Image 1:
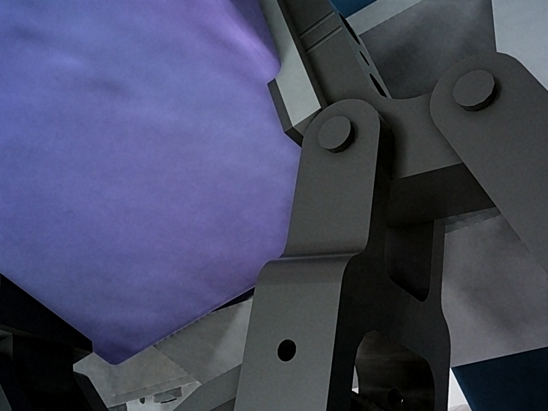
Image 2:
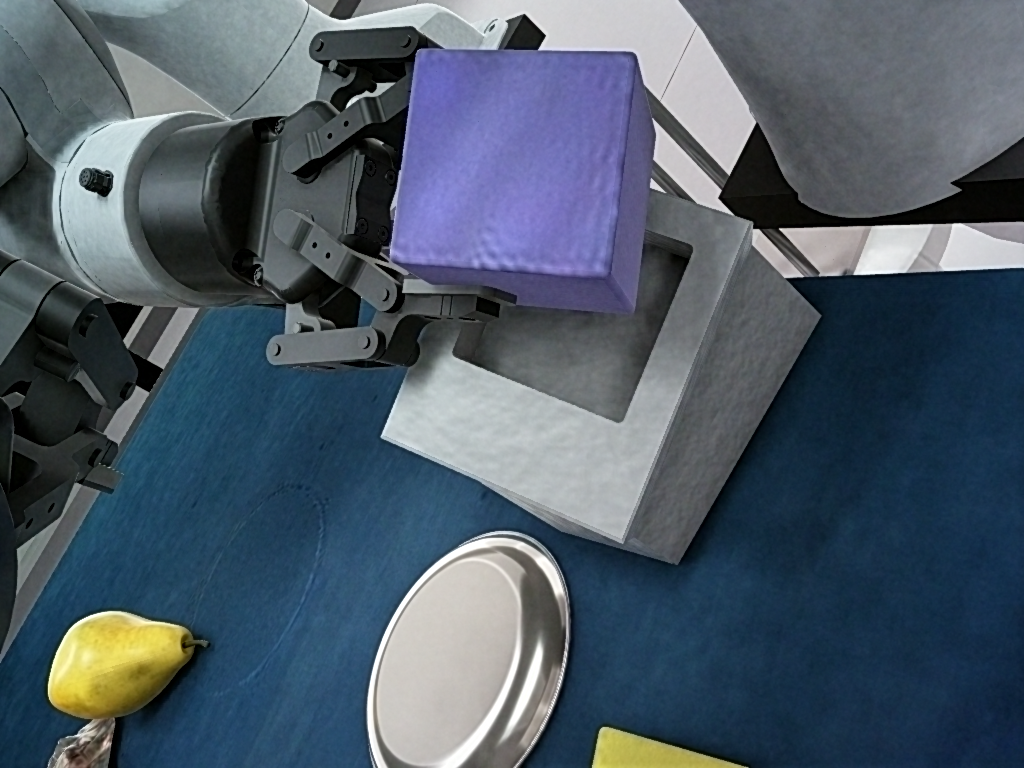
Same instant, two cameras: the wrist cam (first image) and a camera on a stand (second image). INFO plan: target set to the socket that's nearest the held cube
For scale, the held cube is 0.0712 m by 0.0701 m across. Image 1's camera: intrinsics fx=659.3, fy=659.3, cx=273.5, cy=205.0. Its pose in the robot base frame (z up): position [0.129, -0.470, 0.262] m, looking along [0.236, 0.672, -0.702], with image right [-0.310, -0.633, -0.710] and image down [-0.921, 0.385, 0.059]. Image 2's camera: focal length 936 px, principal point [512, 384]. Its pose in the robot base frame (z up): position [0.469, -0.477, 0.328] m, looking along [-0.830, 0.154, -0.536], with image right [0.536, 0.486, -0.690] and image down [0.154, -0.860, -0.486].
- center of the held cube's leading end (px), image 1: [243, 197]
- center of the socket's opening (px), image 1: [351, 108]
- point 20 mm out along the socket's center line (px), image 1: [302, 45]
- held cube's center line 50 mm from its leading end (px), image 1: [92, 37]
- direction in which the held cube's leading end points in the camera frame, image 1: [0.59, 0.65, 0.48]
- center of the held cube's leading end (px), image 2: [553, 217]
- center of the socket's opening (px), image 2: [569, 302]
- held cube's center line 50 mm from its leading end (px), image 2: [525, 179]
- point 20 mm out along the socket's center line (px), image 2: [559, 292]
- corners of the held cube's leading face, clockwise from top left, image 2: [476, 125], [656, 132], [635, 315], [454, 300]
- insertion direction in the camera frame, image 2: [0.24, 0.09, 0.97]
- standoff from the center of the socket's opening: 1.3 mm
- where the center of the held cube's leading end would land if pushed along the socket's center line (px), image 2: [554, 218]
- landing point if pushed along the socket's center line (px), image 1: [246, 200]

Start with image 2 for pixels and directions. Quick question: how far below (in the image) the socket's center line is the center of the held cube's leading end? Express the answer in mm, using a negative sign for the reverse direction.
-32.8

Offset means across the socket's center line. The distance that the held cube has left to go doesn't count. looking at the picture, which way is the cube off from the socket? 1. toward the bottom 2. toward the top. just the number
2

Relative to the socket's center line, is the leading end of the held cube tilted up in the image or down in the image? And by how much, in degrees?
up, 1°

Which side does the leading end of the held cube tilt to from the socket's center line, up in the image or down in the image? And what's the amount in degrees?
up, 1°

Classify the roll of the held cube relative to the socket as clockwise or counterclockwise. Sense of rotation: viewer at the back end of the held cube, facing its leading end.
counterclockwise

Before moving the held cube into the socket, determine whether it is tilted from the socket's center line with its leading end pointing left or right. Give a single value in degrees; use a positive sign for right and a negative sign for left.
0

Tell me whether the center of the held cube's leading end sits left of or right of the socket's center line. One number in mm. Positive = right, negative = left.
-5.7
